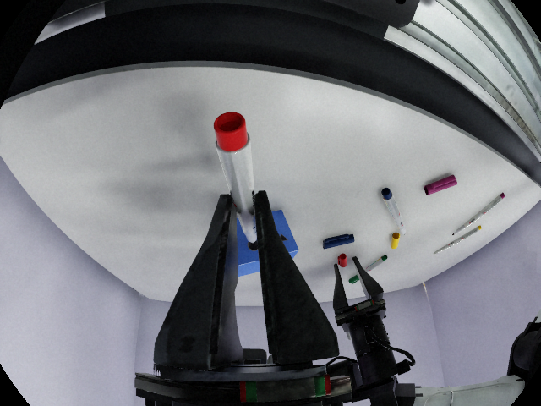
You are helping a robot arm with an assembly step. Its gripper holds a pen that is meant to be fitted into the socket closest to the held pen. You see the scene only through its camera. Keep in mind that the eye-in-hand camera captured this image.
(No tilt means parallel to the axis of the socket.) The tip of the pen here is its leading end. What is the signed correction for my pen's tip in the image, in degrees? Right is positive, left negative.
-6.0°
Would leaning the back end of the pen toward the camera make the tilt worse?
Yes
